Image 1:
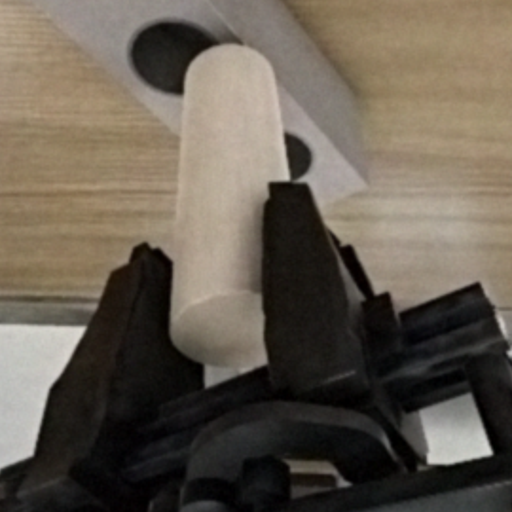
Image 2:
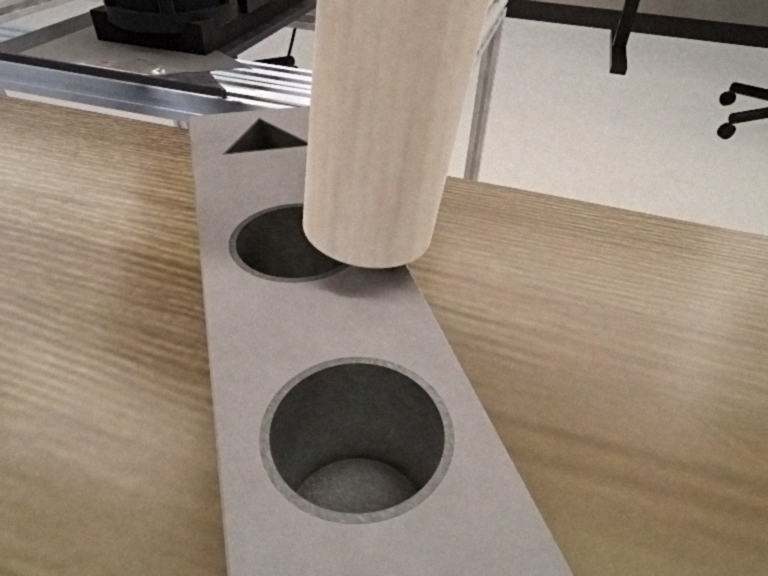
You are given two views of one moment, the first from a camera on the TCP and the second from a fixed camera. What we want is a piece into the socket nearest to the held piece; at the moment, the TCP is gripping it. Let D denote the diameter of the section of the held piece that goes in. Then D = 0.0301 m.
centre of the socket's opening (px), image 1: (176, 60)
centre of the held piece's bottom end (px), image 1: (230, 81)
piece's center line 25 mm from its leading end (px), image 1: (231, 130)
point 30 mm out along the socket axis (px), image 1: (161, 119)
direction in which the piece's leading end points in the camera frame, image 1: [-0.05, -0.62, 0.78]
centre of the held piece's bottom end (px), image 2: (367, 230)
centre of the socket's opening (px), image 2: (297, 239)
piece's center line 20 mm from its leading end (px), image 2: (379, 151)
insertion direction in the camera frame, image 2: [-0.04, 0.76, 0.65]
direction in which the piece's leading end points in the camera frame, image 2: [-0.14, 0.77, 0.63]
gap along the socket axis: 9 mm
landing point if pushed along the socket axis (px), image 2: (366, 260)
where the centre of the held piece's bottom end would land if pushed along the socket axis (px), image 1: (232, 65)
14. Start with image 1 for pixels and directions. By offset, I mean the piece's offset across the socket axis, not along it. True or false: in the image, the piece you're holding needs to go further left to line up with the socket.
True
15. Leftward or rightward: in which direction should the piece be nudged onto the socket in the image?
Leftward
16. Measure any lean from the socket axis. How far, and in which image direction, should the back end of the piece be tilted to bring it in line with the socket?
5° to the left
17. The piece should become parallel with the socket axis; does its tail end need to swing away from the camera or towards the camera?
away
